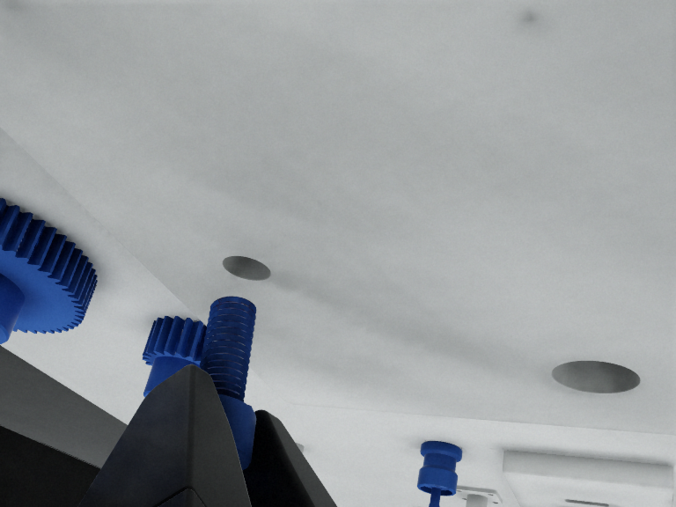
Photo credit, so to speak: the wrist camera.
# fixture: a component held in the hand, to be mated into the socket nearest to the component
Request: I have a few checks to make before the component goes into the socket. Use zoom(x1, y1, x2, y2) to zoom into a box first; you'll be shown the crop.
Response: zoom(130, 170, 410, 450)
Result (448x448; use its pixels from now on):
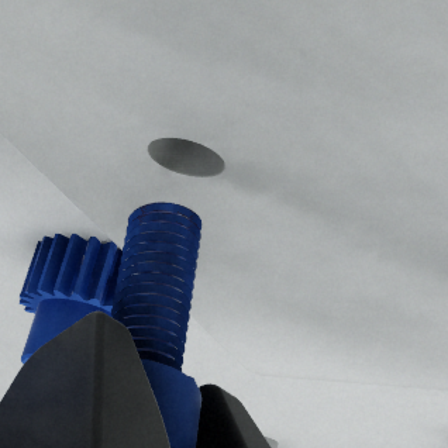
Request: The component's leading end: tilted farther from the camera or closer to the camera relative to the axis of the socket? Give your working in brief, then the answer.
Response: If it were straight, the component would be seen about 68° from end-on
It's seen about 55° from end-on
Its back end leans 68 - 55 = 13° closer to the camera, so its leading end points farther from the camera
=> Farther
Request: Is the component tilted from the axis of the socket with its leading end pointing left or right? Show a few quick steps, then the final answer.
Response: Leading end at [165, 222]
10 mm back along its center line: [152, 300]
If it were straight, that would be at [141, 307]
The difference has a component of 9.2 px right
At about 9.53 px/mm, that's 9.2 / 9.53 = 1.0 mm
Its back end leans asin(1.0 / 10) = 6° that way, so its leading end points left
=> Left
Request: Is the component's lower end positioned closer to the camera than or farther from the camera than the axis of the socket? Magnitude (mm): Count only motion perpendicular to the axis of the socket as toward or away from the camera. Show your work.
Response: Leading end at [165, 222], socket at [186, 158]
Gap along the axis ≈ 9.6 mm
Pushed straight in, it lands at [187, 147]
Its miss has a component of 11.0 px closer to the camera
Scale that way ≈ 3.79 px/mm
Offset = 11.0 / 3.79 = 2.9 mm
=> Closer, 2.9 mm
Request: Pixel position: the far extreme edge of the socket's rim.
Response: [181, 174]
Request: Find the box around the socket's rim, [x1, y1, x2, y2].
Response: [148, 139, 223, 177]
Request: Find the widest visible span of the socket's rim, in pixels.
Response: 78 px
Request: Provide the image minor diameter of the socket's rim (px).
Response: 33 px
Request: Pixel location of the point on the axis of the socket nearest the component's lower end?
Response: [164, 232]
